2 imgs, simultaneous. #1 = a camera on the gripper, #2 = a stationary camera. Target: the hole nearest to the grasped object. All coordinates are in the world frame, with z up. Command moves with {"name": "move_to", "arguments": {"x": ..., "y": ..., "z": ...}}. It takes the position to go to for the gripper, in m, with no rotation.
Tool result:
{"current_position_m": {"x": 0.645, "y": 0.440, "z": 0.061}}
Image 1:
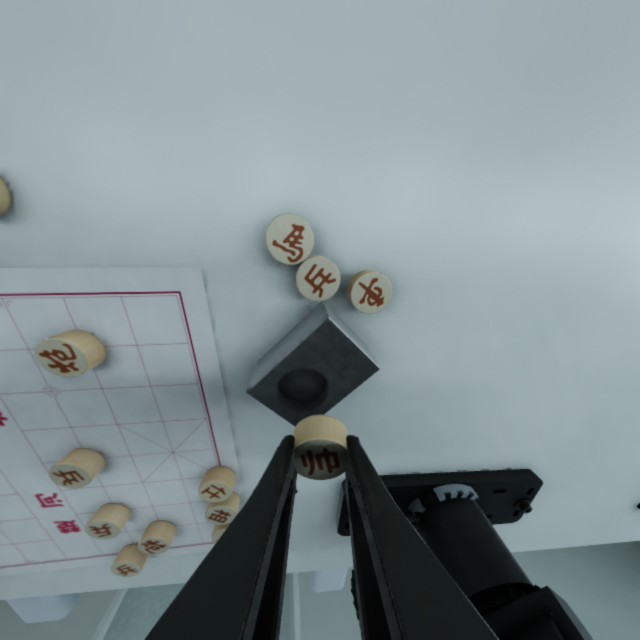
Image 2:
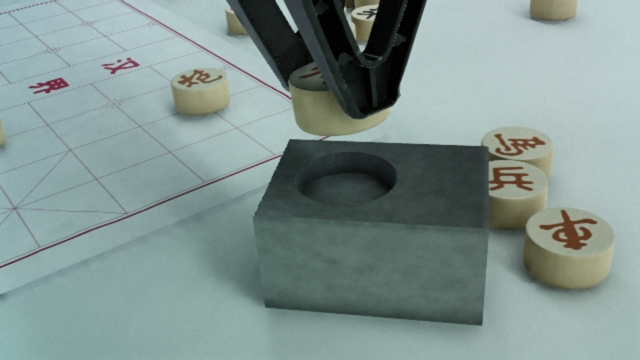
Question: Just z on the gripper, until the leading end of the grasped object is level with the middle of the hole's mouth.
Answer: {"name": "move_to", "arguments": {"x": 0.645, "y": 0.440, "z": 0.037}}

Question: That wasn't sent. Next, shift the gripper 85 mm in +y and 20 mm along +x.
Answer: {"name": "move_to", "arguments": {"x": 0.665, "y": 0.525, "z": 0.061}}
